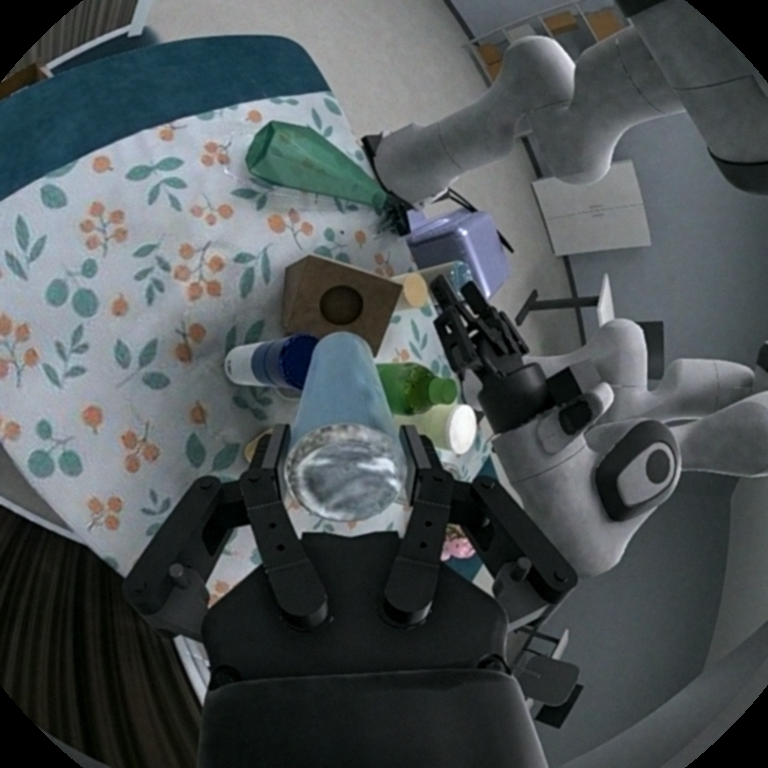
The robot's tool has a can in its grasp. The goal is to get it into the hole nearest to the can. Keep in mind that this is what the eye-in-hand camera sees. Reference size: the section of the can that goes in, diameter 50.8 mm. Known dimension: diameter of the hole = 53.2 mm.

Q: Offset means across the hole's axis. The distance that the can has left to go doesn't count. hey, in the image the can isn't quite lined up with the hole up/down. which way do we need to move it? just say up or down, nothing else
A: up

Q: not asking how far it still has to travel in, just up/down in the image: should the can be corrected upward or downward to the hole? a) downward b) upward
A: b

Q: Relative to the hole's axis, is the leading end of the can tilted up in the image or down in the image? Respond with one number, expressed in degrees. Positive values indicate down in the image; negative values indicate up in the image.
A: 0

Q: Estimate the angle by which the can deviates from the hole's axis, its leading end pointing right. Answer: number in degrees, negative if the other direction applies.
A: 0

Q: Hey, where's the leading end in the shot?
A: (342, 361)

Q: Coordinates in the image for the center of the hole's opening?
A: (341, 308)

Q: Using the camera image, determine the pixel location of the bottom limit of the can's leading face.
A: (343, 389)

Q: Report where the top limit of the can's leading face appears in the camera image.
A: (341, 331)

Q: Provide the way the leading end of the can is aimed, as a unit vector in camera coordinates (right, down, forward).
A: [-0.12, -0.41, 0.90]

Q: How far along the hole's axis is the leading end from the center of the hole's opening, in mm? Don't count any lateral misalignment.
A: Can't tell exactly when looking along the axis: about 100 to 139 mm. A look from the side would help.

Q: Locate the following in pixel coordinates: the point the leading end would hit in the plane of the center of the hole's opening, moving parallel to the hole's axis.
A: (341, 325)

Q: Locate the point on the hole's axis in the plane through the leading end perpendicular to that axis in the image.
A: (342, 337)

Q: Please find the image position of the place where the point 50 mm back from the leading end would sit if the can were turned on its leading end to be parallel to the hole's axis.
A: (343, 387)
